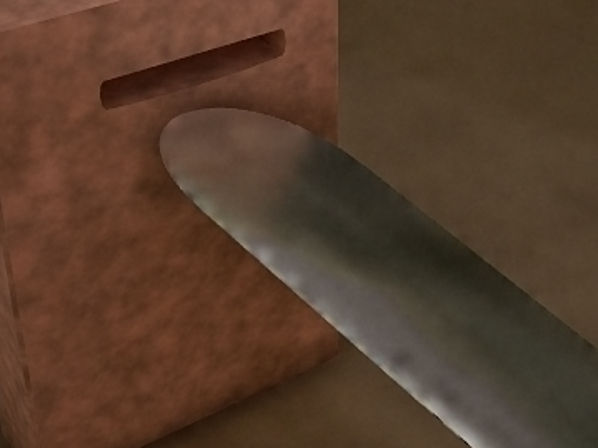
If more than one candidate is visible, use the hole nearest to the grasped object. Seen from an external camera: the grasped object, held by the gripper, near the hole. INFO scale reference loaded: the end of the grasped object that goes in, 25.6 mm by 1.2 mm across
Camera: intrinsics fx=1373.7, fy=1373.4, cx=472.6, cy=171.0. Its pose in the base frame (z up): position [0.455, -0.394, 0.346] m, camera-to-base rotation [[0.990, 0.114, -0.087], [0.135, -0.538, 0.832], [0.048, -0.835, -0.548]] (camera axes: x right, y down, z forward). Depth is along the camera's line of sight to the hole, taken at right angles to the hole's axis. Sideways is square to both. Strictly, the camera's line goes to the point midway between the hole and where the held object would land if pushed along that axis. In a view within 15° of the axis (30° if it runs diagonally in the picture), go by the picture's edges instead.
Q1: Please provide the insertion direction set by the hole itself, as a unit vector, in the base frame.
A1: [-0.73, 0.68, 0.00]
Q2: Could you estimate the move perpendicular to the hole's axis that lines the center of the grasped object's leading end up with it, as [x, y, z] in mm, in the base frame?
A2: [1.5, 1.6, 4.6]
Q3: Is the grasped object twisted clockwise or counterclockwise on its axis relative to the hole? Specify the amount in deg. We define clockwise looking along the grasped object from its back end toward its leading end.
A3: clockwise, 13°
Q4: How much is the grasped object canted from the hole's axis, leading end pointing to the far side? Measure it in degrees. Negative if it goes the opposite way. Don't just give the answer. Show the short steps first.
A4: If it were straight, the grasped object would be seen about 40° from end-on
It's seen about 50° from end-on
Its back end leans 50 - 40 = 10° to the far side, so its leading end points to the near side
Answer: -10
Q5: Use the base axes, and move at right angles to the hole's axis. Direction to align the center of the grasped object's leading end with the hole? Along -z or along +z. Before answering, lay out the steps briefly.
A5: Move toward the bottom of the picture ≈ -4.6 mm, along [-0.53, -0.57, -0.63]
Move to the far side ≈ -2.2 mm, along [0.43, 0.46, -0.78]
z: -4.6 × -0.63 + -2.2 × -0.78 = 4.6 mm
Answer: +z
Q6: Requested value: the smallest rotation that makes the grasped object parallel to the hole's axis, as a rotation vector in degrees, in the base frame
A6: [-5, -6, -6]
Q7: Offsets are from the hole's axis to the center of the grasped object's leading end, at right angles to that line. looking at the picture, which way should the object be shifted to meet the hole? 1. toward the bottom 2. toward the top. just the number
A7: 2
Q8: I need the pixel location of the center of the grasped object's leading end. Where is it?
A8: (196, 111)
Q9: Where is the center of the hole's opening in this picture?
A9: (197, 69)
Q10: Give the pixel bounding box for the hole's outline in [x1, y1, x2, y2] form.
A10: [100, 29, 286, 109]
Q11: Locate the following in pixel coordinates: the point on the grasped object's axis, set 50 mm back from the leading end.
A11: (441, 317)
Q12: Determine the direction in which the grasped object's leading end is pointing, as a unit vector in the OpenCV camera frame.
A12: [-0.70, -0.52, 0.49]
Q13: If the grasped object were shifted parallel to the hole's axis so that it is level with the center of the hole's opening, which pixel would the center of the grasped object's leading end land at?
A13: (185, 102)
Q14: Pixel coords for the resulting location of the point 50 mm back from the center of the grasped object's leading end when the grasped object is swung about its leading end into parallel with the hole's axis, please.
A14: (411, 293)
